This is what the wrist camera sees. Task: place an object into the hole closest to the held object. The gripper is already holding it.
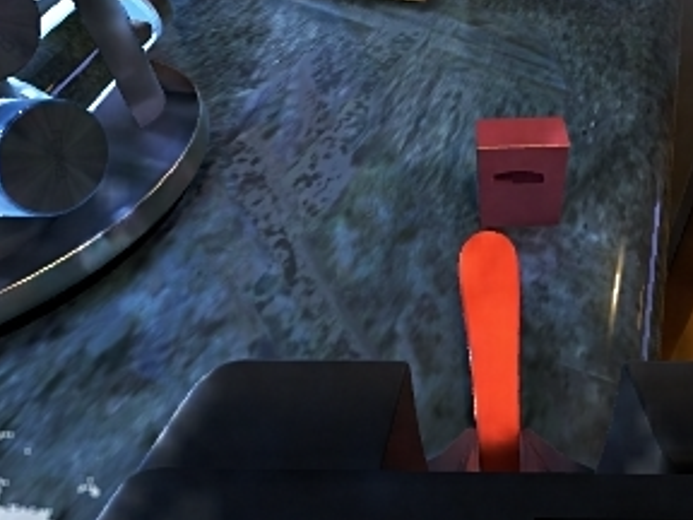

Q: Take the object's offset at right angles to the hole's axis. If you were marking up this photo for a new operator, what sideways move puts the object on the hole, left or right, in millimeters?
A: Right, 14.9 mm

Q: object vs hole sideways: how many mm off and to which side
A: 14.9 mm, left

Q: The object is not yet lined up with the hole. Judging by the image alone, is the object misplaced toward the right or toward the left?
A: Toward the left

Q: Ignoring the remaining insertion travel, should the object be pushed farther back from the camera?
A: No.

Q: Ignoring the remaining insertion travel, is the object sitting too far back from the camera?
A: Yes.

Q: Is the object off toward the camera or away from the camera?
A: away from the camera
